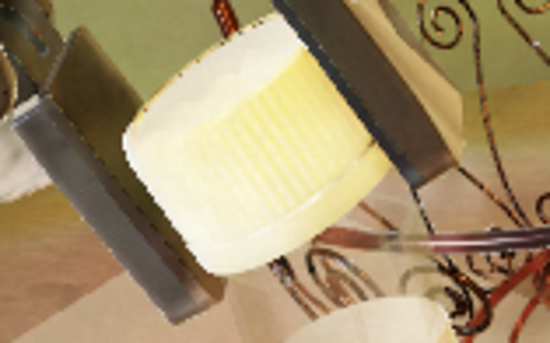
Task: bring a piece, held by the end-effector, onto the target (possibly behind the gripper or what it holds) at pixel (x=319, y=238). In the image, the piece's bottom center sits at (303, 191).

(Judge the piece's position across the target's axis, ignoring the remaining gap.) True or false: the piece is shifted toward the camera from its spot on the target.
False
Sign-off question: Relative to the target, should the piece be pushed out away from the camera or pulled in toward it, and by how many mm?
In toward the camera, 3.5 mm
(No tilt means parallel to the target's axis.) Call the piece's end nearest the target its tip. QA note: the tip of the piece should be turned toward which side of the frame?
Left
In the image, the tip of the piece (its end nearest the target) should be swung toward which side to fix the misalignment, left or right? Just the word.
left
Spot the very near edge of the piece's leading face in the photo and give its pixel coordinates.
(317, 234)
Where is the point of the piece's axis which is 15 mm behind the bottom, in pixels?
(242, 104)
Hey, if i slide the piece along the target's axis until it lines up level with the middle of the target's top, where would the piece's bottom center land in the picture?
(316, 229)
